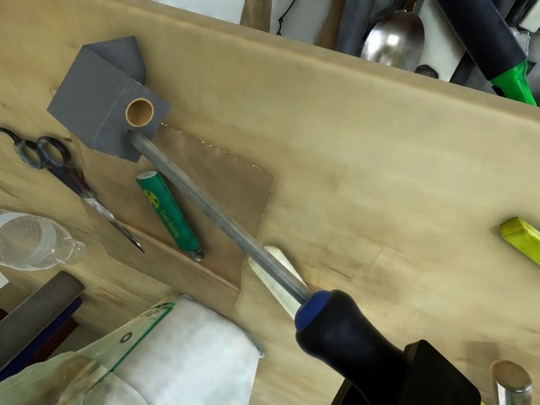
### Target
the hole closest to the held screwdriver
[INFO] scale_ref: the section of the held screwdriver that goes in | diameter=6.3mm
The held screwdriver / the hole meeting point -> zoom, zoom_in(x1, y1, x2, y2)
zoom_in(70, 80, 170, 180)
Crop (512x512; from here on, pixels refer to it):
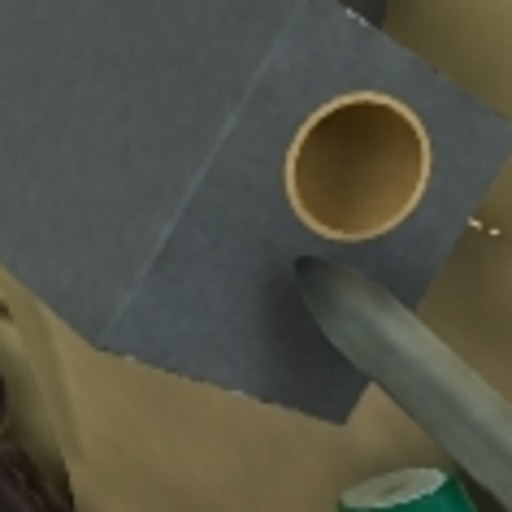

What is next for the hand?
Tilt the held screwdriver's back end 5 degrees up in the image and 8 degrees closer to the camera, pivoting on its leading end. Shift the held screwdriver 9.4 mm up in the image and 2.7 mm farther from the camera. Then push it straight in.

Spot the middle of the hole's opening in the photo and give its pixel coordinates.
(360, 168)

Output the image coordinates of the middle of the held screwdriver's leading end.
(302, 261)

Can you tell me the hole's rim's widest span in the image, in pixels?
137 px

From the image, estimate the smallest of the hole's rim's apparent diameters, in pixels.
122 px

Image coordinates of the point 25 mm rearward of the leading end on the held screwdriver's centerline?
(497, 447)

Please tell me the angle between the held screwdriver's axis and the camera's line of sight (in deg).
50 degrees

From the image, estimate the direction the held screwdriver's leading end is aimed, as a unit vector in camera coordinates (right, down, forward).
[-0.73, -0.65, 0.19]

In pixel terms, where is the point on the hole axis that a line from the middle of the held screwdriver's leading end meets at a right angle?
(393, 192)

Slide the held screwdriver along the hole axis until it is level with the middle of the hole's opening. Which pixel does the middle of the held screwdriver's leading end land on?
(269, 235)
